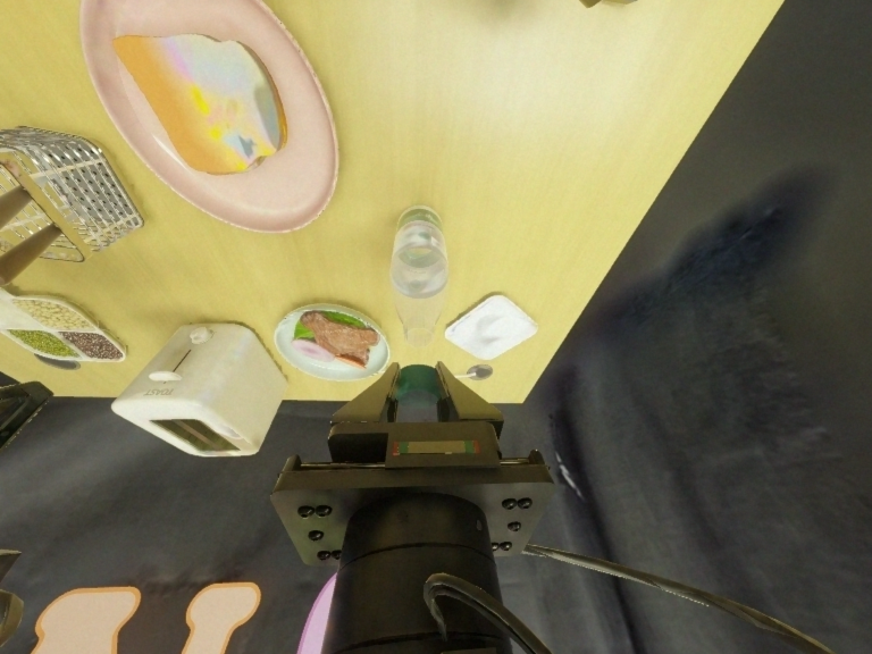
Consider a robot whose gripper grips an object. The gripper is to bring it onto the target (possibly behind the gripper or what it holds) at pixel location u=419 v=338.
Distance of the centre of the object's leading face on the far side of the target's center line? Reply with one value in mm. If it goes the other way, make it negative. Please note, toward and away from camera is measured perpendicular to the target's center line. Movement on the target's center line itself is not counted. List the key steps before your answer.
Leading end at (418, 376), target at (419, 338)
Gap along the axis ≈ 32.5 mm
Pushed straight on, it lands at (418, 342)
Its miss has a component of 4.5 px away from the camera
Scale that way ≈ 0.84 px/mm
Offset = 4.5 / 0.84 = 5.4 mm
So: +5.4
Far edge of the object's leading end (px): (418, 386)
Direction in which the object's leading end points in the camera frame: [-0.02, -0.75, 0.66]
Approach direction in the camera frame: [-0.04, -0.70, 0.71]
